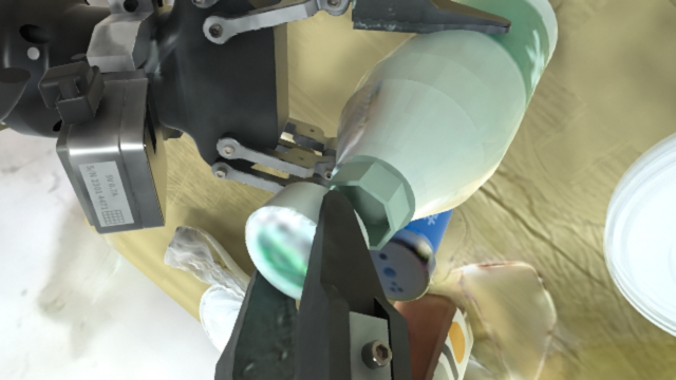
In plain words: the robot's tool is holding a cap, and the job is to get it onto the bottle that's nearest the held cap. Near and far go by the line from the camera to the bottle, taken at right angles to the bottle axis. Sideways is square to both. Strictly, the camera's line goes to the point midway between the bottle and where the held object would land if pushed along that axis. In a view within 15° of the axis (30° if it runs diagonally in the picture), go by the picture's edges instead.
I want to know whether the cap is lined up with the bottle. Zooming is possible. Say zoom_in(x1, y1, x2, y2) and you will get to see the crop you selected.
zoom_in(190, 100, 400, 310)
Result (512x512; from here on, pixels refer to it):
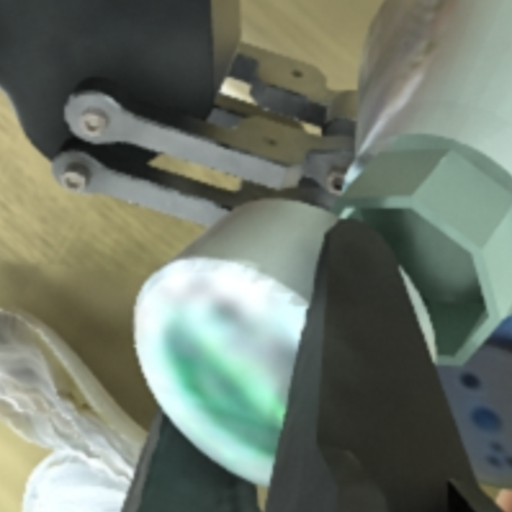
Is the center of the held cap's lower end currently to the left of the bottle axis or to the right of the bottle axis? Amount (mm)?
5.6 mm left
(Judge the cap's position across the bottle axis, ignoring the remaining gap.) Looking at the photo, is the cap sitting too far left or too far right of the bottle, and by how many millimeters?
Too far left, 5.6 mm
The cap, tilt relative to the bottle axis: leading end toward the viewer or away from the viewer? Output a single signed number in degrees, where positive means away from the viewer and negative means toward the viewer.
1
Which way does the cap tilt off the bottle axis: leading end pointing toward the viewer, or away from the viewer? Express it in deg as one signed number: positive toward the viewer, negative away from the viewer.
-1
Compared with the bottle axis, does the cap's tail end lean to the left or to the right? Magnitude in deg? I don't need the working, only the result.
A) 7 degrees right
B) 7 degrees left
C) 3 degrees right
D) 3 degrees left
D
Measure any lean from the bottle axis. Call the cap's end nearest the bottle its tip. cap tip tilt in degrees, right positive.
3
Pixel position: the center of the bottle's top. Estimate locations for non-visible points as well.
(400, 283)
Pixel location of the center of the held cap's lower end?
(316, 313)
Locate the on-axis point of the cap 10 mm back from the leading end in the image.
(269, 363)
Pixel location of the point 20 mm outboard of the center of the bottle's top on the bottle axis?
(321, 390)
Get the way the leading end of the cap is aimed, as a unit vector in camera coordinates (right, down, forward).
[0.48, -0.48, 0.73]
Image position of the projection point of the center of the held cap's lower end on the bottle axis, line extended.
(365, 331)
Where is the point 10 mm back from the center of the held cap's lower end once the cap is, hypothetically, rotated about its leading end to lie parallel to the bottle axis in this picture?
(273, 367)
